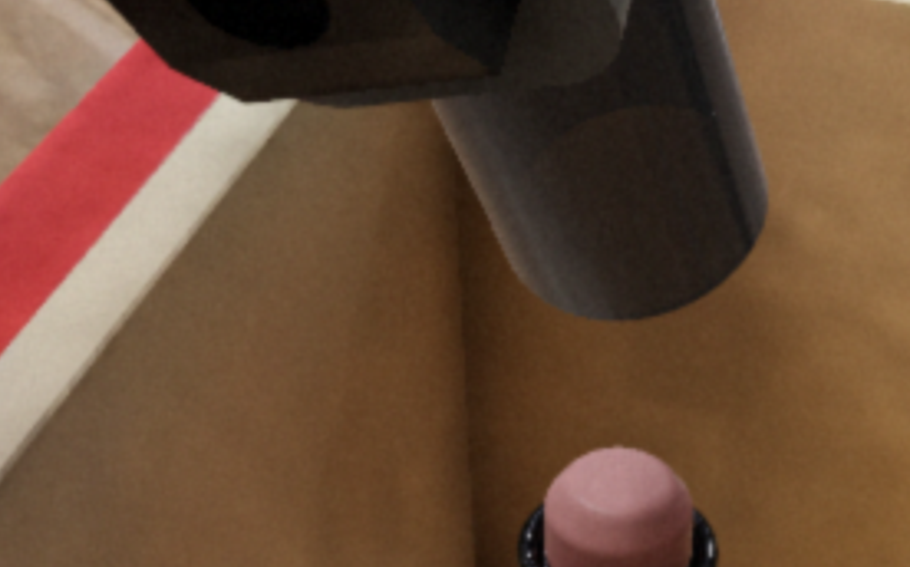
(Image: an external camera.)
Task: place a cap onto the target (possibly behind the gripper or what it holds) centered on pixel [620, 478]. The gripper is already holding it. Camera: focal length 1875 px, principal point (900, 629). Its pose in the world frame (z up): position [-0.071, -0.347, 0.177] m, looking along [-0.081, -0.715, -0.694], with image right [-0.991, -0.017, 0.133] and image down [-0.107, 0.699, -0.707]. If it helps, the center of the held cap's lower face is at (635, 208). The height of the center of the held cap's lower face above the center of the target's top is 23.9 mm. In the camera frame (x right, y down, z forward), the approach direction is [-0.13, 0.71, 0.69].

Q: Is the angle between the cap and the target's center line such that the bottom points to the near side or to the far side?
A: Far side
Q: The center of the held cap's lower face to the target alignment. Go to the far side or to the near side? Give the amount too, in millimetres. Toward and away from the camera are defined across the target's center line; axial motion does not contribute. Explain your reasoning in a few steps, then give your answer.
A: Bottom at (635, 208), target at (620, 478)
Gap along the axis ≈ 23.9 mm
Pushed straight on, it lands at (624, 474)
Its miss has a component of 4.3 px to the far side
Scale that way ≈ 8.37 px/mm
Offset = 4.3 / 8.37 = 0.5 mm
Answer: Near side, 0.5 mm
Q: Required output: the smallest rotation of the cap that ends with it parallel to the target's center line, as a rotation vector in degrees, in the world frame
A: [21, -14, 0]
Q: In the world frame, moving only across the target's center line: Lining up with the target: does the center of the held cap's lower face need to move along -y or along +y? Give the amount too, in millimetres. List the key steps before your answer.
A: Move right ≈ -0.3 mm, along [-1.00, -0.10, 0.00]
Move to the far side ≈ -0.5 mm, along [0.10, -1.00, 0.00]
y: -0.3 × -0.1 + -0.5 × -1.0 = 0.5 mm
Answer: +y, 0.5 mm
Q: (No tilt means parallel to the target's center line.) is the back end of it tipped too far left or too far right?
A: left
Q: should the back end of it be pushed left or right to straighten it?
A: right
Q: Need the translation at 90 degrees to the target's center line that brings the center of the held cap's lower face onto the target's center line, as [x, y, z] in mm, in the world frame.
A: [0.2, 0.5, 0.0]
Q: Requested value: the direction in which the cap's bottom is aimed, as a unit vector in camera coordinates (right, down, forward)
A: [0.12, 0.42, 0.90]
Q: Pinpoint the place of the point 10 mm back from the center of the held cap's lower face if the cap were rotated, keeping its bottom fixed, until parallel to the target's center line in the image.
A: (640, 76)
